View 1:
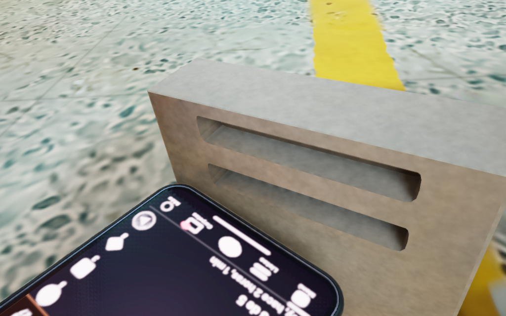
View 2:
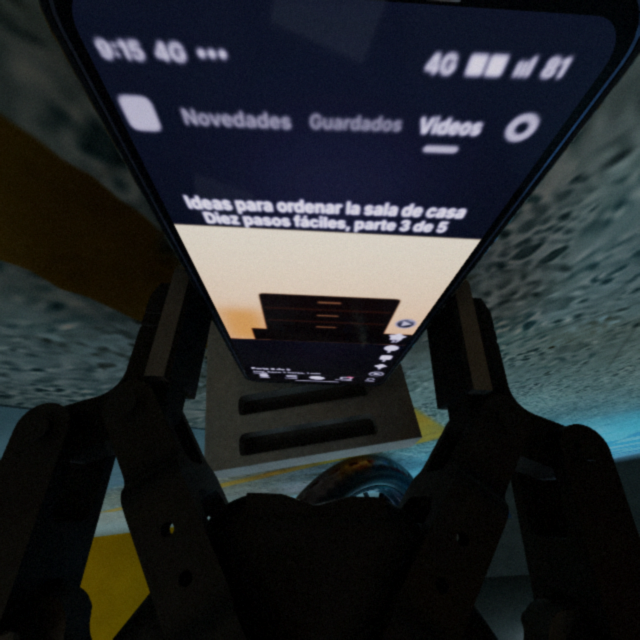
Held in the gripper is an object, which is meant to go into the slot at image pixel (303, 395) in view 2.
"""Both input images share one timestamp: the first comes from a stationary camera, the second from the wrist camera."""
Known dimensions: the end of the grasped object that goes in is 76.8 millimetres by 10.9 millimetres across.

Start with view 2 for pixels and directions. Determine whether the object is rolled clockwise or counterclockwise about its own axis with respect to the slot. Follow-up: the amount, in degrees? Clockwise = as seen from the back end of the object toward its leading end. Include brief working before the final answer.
Across its leading end, its midline runs from [255, 373] to [373, 378]
Matched to the slot, that would run from [254, 383] to [371, 368]
So it's rolled about 10° clockwise
Answer: clockwise, 10 degrees
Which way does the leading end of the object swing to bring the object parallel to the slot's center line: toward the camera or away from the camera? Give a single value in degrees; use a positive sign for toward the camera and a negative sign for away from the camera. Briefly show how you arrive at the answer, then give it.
If it were straight, the object would be seen about 21° from end-on
It's seen about 17° from end-on
Its back end leans 21 - 17 = 4° toward the camera, so its leading end points away from the camera
Answer: 4
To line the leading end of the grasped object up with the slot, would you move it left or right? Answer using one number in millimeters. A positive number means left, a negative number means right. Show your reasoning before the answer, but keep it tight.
Leading end at [314, 376], slot at [303, 395]
Gap along the axis ≈ 14.6 mm
Pushed straight in, it lands at [316, 384]
Its miss has a component of 14.9 px right
Scale that way ≈ 1.68 px/mm
Offset = 14.9 / 1.68 = 8.9 mm
Answer: 8.9
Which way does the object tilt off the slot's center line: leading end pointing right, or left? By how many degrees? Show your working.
Leading end at [314, 376]
50 mm back along its center line: [317, 341]
If it were straight, that would be at [306, 335]
The difference has a component of 9.2 px right
At about 2.32 px/mm, that's 9.2 / 2.32 = 4.0 mm
Its back end leans asin(4.0 / 50) = 5° that way, so its leading end points left
Answer: left, 5 degrees
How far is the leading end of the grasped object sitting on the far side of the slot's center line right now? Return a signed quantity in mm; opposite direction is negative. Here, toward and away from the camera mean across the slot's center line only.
4.4
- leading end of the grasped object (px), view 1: [255, 233]
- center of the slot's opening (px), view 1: [294, 203]
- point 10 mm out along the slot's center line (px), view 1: [281, 222]
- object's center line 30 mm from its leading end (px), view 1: [195, 294]
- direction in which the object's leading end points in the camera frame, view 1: [0.60, -0.49, 0.63]
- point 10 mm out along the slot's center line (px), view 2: [301, 390]
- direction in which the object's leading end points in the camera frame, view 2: [-0.04, 0.45, 0.89]
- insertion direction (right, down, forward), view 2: [0.05, 0.50, 0.86]
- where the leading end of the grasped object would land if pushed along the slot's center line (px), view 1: [275, 206]
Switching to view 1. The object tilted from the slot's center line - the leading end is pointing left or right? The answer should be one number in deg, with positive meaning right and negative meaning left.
6
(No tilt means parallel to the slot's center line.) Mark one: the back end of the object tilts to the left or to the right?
left
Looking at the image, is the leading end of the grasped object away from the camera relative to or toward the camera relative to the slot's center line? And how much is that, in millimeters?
away, 8.5 mm
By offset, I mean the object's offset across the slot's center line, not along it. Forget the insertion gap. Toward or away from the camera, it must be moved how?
Toward the camera
